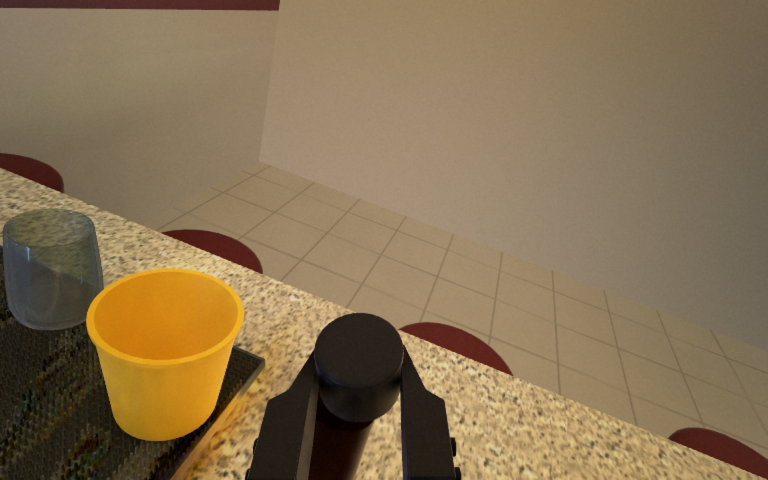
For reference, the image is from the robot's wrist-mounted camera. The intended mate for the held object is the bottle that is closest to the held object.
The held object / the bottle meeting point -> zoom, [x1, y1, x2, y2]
[270, 320, 430, 480]
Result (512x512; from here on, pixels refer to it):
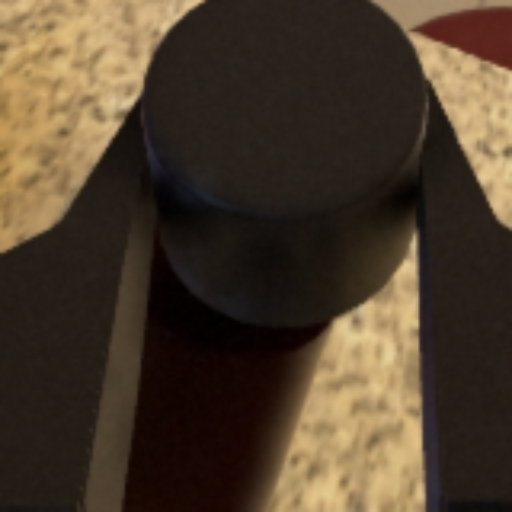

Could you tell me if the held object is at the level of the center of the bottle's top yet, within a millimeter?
no

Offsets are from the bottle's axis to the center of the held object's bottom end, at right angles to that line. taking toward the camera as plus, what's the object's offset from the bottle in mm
-0.9 mm

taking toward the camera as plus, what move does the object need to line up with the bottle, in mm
+0.9 mm

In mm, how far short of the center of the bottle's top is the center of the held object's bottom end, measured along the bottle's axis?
10.4 mm

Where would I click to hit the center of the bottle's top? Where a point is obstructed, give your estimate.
(235, 254)

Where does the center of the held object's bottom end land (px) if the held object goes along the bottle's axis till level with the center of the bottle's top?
(268, 259)

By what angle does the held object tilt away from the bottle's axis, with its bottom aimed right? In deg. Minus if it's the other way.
+11

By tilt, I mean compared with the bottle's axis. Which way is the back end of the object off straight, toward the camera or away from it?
Toward the camera, by 15°.

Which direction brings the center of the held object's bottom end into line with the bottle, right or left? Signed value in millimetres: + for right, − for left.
-4.0

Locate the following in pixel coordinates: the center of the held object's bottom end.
(288, 201)

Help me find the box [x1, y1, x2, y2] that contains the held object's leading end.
[157, 91, 417, 327]

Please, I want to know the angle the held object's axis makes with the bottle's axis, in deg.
19 degrees
